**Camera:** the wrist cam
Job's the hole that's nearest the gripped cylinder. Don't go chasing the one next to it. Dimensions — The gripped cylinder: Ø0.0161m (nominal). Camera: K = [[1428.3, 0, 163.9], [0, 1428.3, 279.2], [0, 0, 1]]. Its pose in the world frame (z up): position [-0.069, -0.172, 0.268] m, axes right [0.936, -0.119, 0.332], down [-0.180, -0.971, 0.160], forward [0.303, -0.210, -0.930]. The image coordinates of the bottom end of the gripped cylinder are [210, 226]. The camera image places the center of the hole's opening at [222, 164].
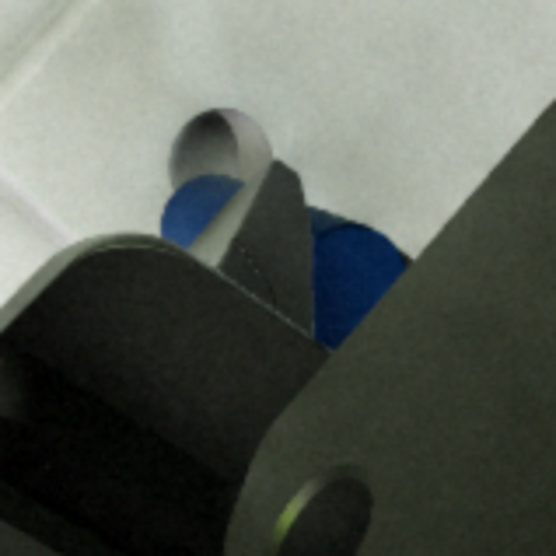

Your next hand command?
Swing the gripped cylinder's back end 2° up in the image, pivoting on its leading end. Move the gripped cylinder 9.5 mm up in the image and 0.9 mm away from the camera. Then guide it straight in.
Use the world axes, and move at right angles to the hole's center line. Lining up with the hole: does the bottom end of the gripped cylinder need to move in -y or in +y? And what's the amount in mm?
8.3 mm +y
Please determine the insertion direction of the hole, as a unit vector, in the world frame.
[0.00, 0.00, -1.00]
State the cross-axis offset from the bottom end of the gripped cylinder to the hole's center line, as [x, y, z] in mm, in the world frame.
[4.7, 8.3, 0.0]
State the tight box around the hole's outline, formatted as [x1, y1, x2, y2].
[170, 108, 273, 219]
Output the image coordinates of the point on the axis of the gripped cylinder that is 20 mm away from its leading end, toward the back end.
[258, 249]
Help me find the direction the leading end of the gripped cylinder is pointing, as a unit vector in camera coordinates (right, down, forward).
[-0.30, -0.19, 0.94]
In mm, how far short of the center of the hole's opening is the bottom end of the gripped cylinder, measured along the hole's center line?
4.5 mm
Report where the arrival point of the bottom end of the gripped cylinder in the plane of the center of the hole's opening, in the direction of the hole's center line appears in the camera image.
[199, 223]
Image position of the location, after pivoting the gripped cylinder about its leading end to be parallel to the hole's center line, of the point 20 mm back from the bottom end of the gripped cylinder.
[263, 245]
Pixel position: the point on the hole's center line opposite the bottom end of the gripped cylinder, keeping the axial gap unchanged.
[233, 166]
